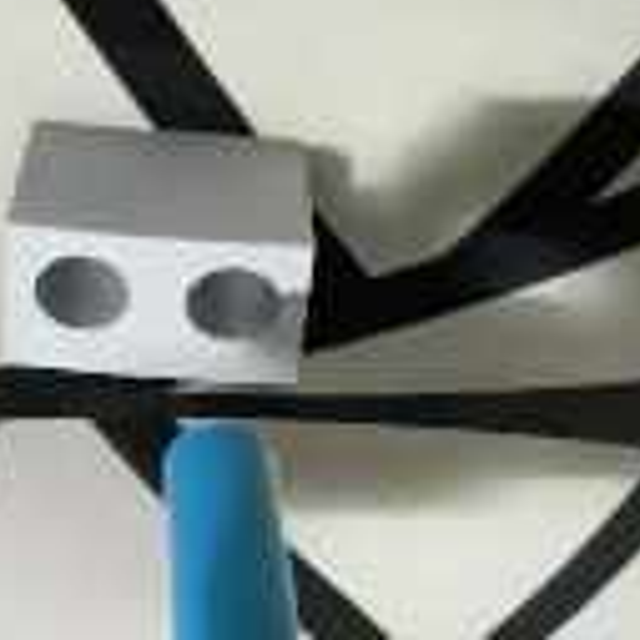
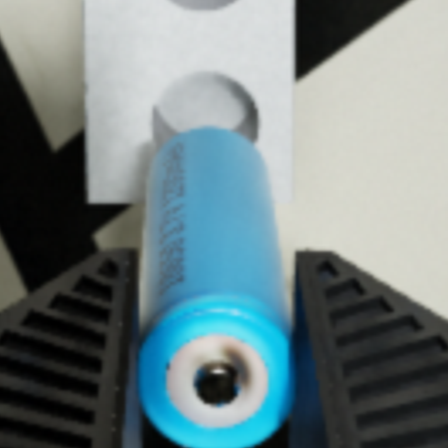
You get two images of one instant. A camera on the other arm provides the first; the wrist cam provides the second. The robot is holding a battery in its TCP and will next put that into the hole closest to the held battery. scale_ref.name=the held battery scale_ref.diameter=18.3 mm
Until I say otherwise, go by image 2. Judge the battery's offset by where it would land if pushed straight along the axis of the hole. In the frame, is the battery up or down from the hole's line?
It's up from the line in the frame.
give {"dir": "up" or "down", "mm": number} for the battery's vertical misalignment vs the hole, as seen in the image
{"dir": "up", "mm": 3}
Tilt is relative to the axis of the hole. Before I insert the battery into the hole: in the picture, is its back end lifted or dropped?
Dropped
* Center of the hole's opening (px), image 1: (232, 304)
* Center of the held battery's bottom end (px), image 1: (218, 459)
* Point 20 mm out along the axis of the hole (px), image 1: (233, 363)
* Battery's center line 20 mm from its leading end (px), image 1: (226, 536)
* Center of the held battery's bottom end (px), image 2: (208, 183)
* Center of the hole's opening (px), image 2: (205, 124)
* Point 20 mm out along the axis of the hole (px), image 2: (206, 152)
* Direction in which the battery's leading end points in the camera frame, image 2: [0.09, -0.27, 0.96]
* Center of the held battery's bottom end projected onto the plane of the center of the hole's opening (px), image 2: (204, 108)
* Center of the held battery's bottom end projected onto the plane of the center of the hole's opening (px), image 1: (218, 304)
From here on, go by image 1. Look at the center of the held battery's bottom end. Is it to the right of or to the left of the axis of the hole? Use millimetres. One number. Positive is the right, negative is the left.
-3
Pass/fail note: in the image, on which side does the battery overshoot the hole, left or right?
Left
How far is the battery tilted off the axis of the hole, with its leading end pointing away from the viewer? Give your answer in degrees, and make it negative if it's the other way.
0
